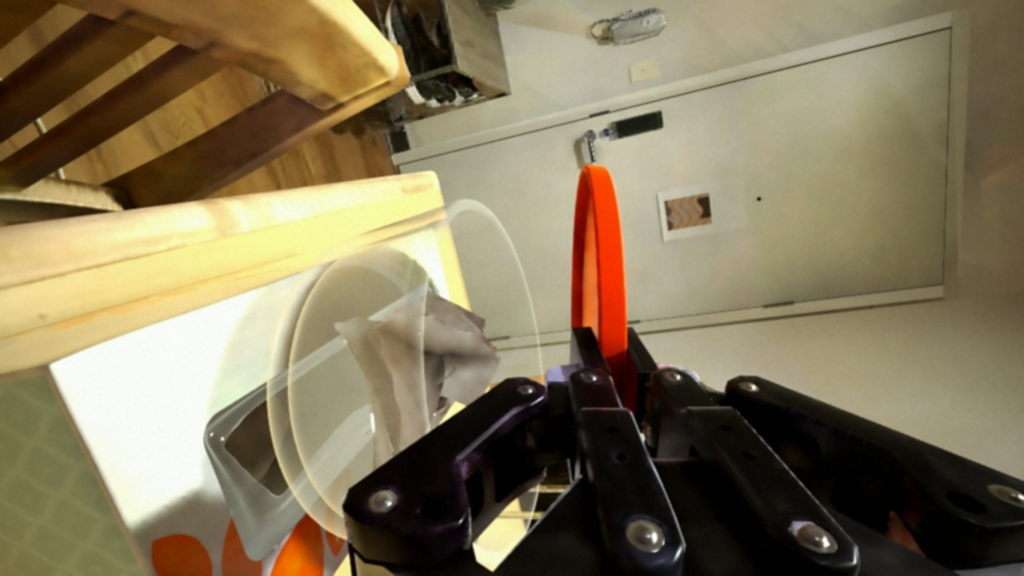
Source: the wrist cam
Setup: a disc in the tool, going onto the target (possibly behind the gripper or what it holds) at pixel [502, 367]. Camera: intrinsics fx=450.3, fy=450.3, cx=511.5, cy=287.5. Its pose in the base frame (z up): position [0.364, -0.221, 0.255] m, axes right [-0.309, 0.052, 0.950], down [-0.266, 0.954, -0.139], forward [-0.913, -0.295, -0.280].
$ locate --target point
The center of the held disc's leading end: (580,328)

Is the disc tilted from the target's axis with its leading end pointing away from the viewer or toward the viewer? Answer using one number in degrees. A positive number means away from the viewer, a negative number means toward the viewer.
-13
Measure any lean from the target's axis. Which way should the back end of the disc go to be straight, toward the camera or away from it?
Toward the camera, by 13°.
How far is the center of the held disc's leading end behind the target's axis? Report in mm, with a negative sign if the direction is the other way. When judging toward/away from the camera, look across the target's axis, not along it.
34.0
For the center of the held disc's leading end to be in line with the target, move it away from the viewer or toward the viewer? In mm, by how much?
toward, 34.0 mm
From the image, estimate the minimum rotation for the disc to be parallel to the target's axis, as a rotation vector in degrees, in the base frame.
[4, 14, 0]
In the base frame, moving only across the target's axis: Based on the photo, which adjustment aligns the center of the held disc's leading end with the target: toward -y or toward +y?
+y
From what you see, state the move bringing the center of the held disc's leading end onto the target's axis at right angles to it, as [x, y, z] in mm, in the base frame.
[31.1, 20.1, 0.0]
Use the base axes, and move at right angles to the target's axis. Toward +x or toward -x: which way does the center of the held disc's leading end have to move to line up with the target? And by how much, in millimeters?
+x, 31.1 mm
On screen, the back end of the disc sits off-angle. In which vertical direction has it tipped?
Down
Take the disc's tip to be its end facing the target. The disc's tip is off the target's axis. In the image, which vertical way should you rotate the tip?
Down
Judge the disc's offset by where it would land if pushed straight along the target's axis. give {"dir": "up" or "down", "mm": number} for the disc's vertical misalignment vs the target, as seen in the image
{"dir": "up", "mm": 14.5}
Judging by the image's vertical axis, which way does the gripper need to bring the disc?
Down
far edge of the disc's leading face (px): (571,330)
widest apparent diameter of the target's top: 367 px
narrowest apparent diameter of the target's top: 124 px
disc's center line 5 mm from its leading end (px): (590,328)
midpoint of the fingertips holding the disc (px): (600,350)
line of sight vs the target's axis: 71 deg
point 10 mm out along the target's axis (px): (523,365)
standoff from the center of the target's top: 31.6 mm
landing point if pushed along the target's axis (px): (520,335)
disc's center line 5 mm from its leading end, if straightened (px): (589,327)
